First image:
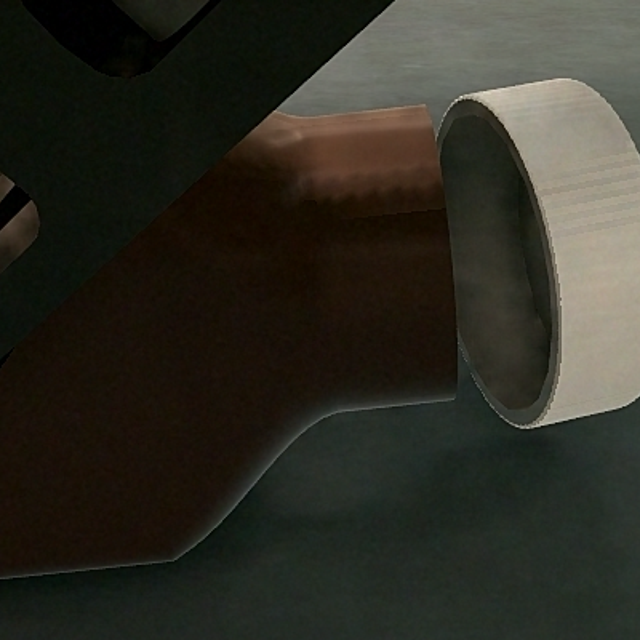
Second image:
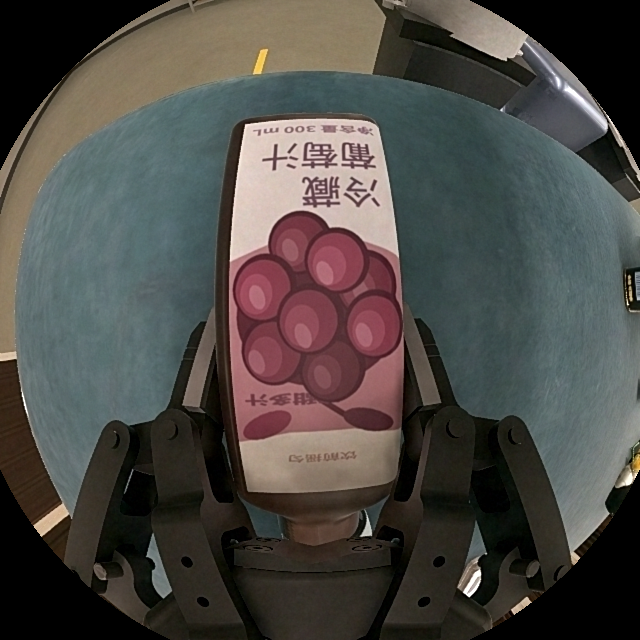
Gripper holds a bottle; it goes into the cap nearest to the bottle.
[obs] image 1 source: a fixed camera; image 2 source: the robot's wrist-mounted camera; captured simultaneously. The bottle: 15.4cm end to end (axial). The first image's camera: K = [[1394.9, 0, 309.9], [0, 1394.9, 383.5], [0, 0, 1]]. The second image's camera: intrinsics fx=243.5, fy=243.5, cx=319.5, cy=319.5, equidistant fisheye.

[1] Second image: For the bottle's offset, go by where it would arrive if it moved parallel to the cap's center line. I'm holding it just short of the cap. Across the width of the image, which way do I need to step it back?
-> To the right.
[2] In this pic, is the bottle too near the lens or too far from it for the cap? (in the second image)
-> Too near
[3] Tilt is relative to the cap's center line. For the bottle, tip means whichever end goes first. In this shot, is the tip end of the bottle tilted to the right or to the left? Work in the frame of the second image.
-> It's tilted to the left.
